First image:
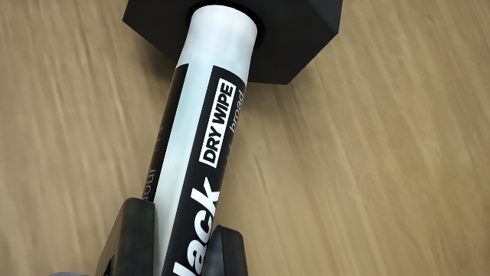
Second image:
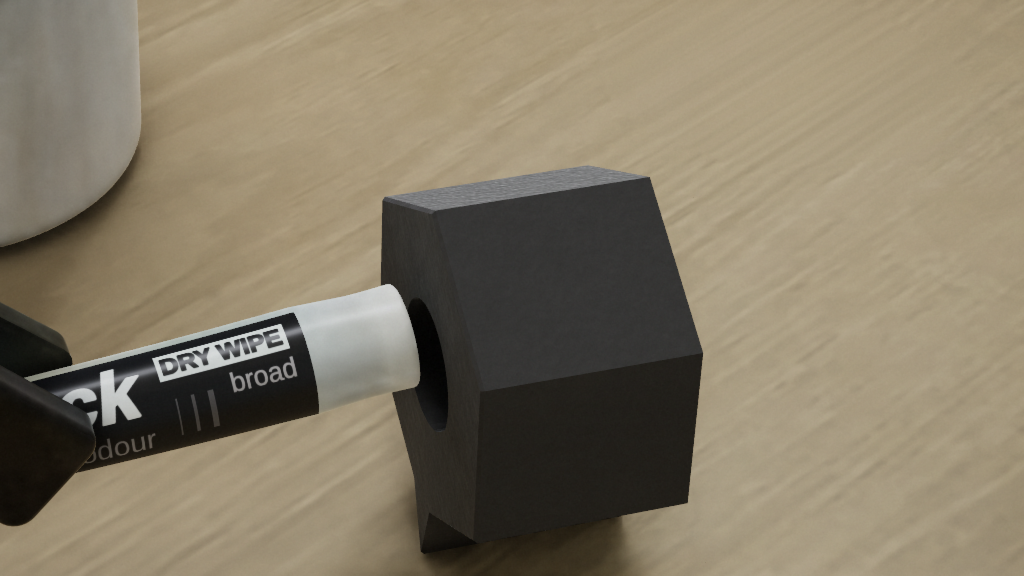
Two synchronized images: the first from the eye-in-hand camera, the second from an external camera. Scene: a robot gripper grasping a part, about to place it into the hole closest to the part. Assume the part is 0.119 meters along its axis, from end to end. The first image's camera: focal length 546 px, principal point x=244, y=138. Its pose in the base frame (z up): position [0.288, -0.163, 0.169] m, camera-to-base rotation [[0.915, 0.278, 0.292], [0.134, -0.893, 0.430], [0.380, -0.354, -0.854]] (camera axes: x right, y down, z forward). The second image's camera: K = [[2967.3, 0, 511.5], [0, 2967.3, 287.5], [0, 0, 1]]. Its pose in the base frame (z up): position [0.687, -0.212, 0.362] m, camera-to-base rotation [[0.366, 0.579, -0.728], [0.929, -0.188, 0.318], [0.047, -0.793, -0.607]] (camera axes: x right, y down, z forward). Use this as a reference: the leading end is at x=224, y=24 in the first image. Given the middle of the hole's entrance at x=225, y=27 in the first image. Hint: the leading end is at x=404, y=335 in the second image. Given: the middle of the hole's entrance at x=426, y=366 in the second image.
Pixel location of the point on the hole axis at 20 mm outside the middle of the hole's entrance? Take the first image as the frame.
x=210, y=85
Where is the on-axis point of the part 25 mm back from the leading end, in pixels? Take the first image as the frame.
x=204, y=104
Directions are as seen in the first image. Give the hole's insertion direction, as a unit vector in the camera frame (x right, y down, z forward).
[0.18, -0.88, 0.45]
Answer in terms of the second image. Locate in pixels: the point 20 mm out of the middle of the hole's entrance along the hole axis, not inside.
x=313, y=386
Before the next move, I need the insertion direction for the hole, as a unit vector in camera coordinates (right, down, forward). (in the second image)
[0.95, -0.16, 0.28]
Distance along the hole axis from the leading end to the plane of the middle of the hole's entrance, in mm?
4 mm
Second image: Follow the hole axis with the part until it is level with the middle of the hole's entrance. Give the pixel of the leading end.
x=424, y=332
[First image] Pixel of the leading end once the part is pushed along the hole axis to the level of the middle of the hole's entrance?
x=227, y=14
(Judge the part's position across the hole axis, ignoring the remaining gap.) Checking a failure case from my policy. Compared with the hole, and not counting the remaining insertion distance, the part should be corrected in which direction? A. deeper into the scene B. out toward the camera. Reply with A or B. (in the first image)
A
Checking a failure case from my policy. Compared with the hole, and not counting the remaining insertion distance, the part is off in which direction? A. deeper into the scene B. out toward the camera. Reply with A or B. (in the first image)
B
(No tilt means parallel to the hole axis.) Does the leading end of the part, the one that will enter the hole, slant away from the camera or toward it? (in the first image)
toward
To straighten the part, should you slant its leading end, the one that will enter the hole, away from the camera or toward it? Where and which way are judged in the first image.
away
